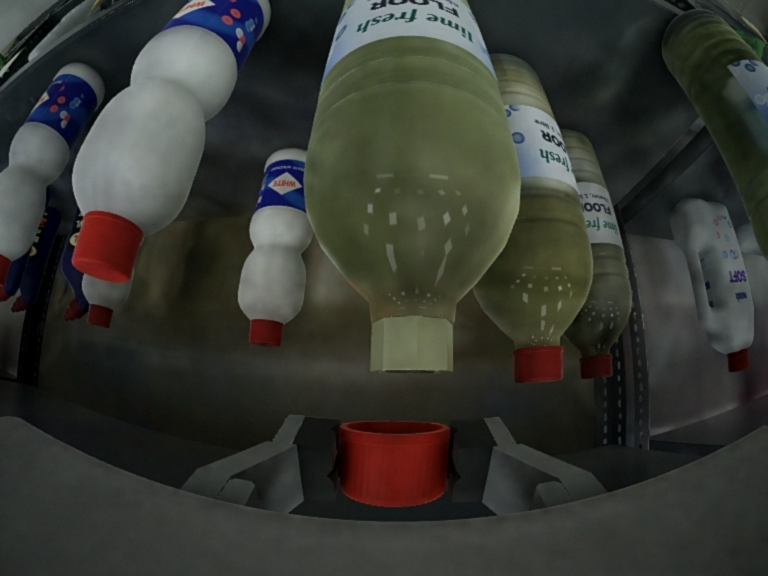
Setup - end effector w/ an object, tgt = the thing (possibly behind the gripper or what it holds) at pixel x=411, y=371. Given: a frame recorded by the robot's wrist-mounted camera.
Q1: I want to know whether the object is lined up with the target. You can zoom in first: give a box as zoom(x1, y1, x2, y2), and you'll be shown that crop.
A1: zoom(260, 280, 490, 510)
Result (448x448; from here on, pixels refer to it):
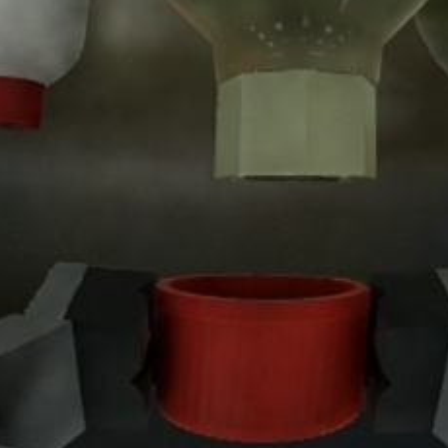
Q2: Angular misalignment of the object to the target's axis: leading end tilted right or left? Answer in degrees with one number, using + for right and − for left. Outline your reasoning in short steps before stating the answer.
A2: Leading end at (261, 285)
10 mm back along its center line: (260, 353)
If it were straight, that would be at (259, 353)
The difference has a component of 0.5 px right
At about 7.1 px/mm, that's 0.5 / 7.1 = 0.1 mm
Its tail end leans asin(0.1 / 10) = 1° that way, so its leading end points left
So: -1
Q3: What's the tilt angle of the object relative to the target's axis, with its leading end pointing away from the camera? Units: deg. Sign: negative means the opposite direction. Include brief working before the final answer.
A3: Leading end at (261, 285)
10 mm back along its center line: (260, 353)
If it were straight, that would be at (259, 353)
The difference has a component of 0.2 px away from the camera
At about 1.48 px/mm, that's 0.2 / 1.48 = 0.1 mm
Its tail end leans asin(0.1 / 10) = 1° that way, so its leading end points towards the camera
So: -1
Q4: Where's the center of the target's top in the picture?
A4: (295, 179)
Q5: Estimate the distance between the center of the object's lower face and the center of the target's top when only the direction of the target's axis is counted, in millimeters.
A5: 16.0
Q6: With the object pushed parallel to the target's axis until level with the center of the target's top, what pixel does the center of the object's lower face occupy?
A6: (264, 175)
